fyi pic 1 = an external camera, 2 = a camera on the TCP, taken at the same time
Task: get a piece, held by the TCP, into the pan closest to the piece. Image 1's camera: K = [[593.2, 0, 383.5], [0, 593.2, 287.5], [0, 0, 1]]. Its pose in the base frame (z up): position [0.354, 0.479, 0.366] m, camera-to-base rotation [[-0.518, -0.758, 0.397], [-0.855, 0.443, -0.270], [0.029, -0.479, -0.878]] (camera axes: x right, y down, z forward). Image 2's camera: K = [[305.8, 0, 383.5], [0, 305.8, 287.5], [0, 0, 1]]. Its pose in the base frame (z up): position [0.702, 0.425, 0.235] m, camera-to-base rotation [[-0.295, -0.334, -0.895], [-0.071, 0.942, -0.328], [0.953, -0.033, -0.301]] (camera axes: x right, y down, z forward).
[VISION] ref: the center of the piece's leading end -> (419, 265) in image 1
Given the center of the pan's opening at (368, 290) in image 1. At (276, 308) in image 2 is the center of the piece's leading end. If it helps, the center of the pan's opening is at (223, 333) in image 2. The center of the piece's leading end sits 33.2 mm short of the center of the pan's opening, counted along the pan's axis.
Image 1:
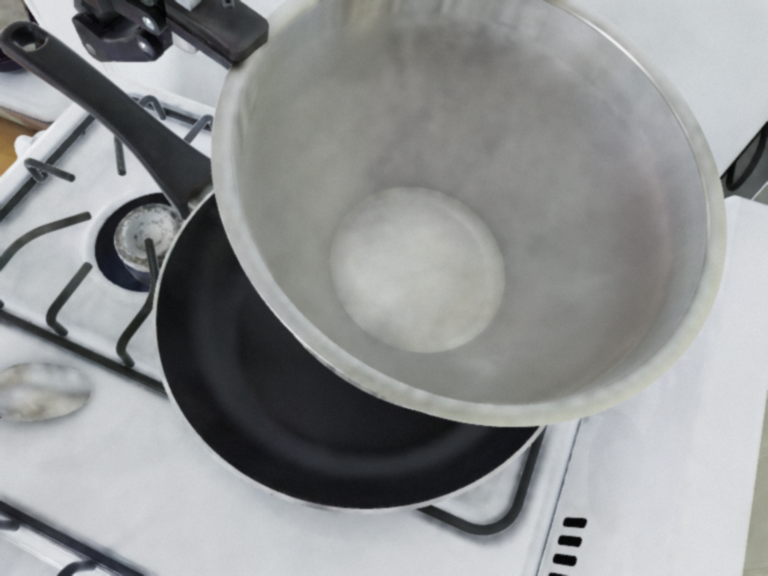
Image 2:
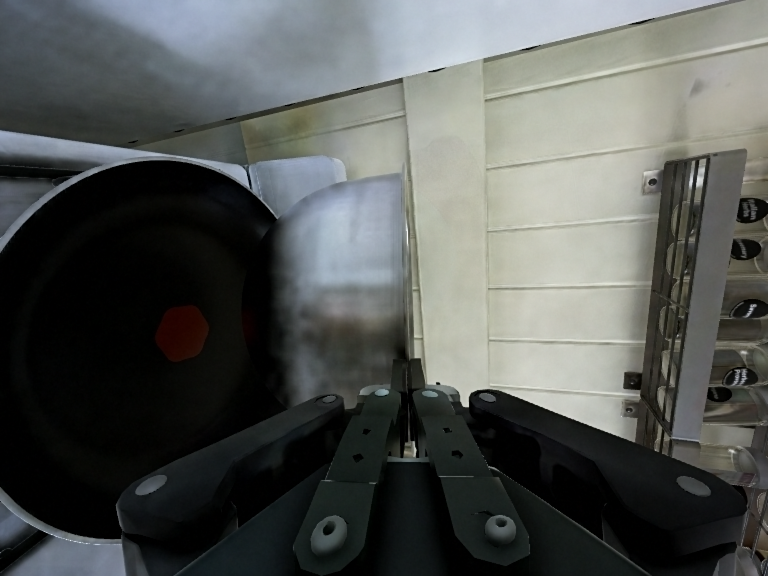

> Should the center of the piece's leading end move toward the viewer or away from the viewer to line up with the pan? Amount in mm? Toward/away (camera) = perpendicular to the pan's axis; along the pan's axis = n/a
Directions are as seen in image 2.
22 mm toward
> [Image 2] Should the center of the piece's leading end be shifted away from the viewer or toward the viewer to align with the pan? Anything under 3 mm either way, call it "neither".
toward
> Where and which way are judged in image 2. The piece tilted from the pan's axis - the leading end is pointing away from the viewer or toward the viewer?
toward
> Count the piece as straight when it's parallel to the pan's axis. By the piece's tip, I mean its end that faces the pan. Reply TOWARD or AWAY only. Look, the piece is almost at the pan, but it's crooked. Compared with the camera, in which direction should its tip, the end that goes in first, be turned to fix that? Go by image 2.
AWAY
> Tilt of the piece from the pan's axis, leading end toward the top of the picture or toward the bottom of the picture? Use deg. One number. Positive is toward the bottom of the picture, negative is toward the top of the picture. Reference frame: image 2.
1
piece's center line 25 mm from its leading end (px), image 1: (430, 247)
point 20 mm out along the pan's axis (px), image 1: (368, 274)
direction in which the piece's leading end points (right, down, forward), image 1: [-0.18, 0.35, 0.92]
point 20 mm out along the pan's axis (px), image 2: (243, 333)
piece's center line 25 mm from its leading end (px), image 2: (304, 307)
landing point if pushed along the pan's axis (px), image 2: (244, 308)
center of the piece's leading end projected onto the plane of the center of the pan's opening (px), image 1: (415, 292)
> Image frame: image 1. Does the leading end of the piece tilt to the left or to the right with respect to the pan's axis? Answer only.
left
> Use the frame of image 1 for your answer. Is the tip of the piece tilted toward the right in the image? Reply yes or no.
no
